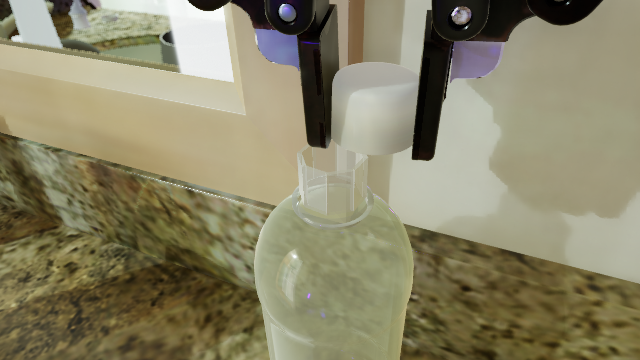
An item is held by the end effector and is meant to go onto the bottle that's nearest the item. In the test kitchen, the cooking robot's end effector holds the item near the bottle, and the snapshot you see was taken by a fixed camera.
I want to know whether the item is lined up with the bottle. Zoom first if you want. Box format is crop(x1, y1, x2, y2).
crop(240, 0, 490, 250)
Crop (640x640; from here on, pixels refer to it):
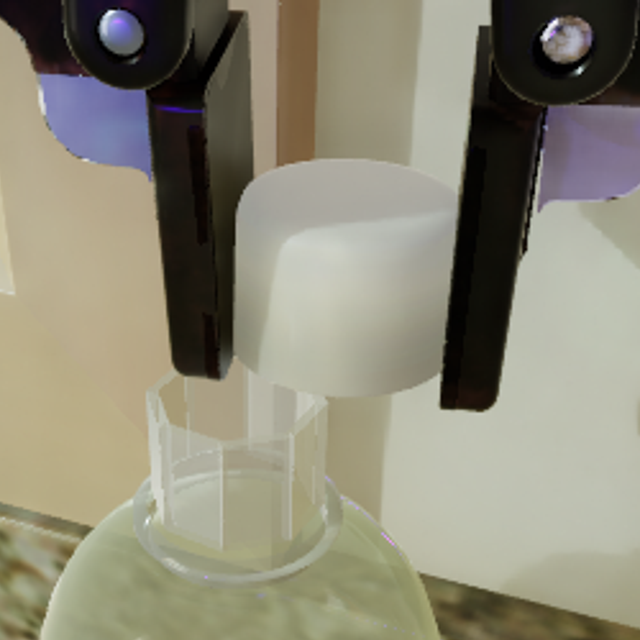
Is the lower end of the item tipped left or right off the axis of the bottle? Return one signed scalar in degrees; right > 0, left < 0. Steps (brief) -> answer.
Lower end at [340, 340]
10 mm back along its center line: [345, 267]
If it were straight, that would be at [344, 267]
The difference has a component of 1.7 px right
At about 8.33 px/mm, that's 1.7 / 8.33 = 0.2 mm
Its rear end leans asin(0.2 / 10) = 1° that way, so its lower end points left
Answer: -1
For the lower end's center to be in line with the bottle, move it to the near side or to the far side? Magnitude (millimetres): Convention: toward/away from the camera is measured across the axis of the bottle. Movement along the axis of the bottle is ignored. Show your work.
Lower end at [340, 340], bottle at [235, 396]
Gap along the axis ≈ 4.4 mm
Pushed straight on, it lands at [339, 370]
Its miss has a component of 27.3 px to the far side
Scale that way ≈ 4.13 px/mm
Offset = 27.3 / 4.13 = 6.6 mm
Answer: 6.6 mm to the near side
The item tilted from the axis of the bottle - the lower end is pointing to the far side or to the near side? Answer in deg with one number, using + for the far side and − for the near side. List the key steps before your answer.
Lower end at [340, 340]
10 mm back along its center line: [345, 267]
If it were straight, that would be at [344, 267]
The difference has a component of 0.2 px to the far side
At about 3.63 px/mm, that's 0.2 / 3.63 = 0.1 mm
Its rear end leans asin(0.1 / 10) = 1° that way, so its lower end points to the near side
Answer: -1
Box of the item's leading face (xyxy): [229, 290, 453, 398]
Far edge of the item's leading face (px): [337, 290]
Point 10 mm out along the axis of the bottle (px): [235, 325]
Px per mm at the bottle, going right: 8.0
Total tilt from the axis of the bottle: 1°
